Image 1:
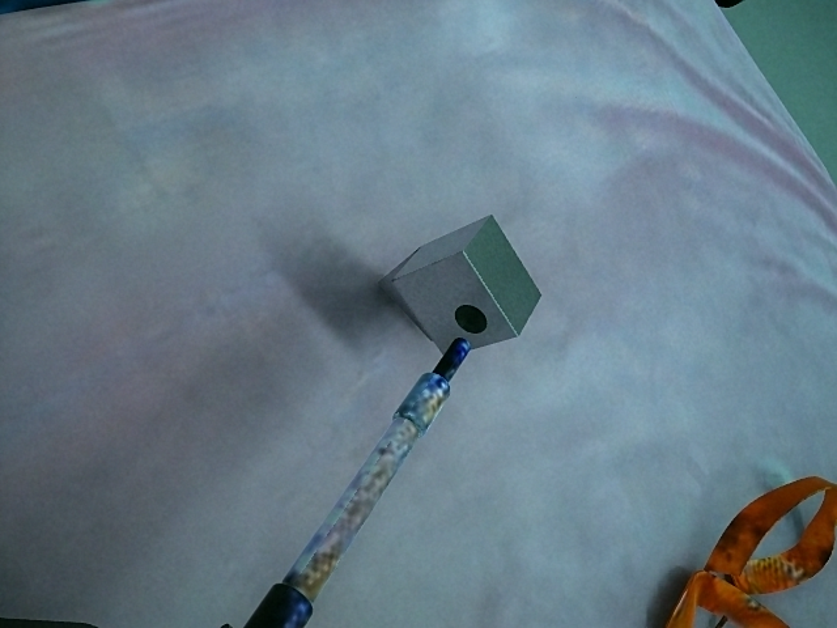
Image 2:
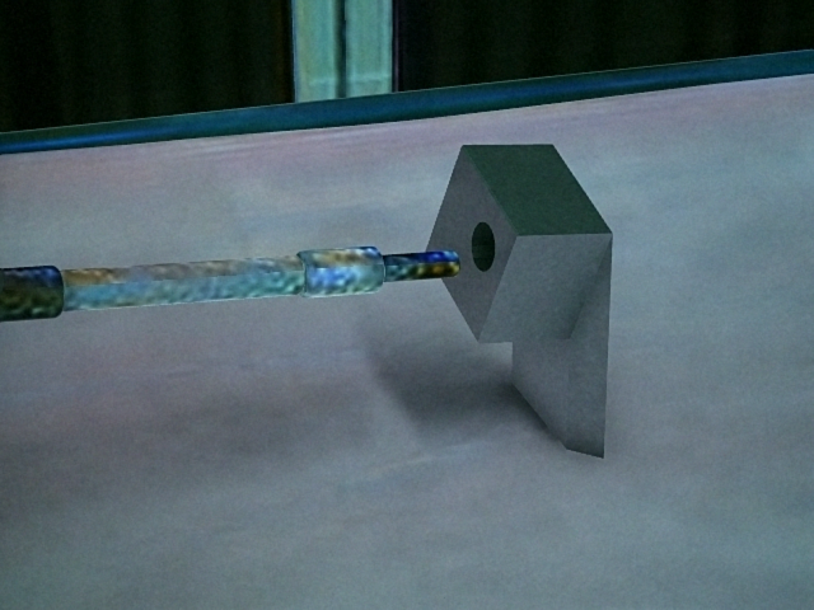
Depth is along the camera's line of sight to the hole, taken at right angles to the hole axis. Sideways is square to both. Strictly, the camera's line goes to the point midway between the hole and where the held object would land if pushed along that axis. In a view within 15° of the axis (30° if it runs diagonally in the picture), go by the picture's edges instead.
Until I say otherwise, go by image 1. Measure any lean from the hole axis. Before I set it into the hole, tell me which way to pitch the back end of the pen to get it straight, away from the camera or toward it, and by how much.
Toward the camera by 2°
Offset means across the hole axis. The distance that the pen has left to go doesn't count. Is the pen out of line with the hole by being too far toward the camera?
No
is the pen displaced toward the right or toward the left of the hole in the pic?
toward the right
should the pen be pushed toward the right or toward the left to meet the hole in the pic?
toward the left
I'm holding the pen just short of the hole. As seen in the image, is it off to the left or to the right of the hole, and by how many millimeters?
To the right, 2.2 mm
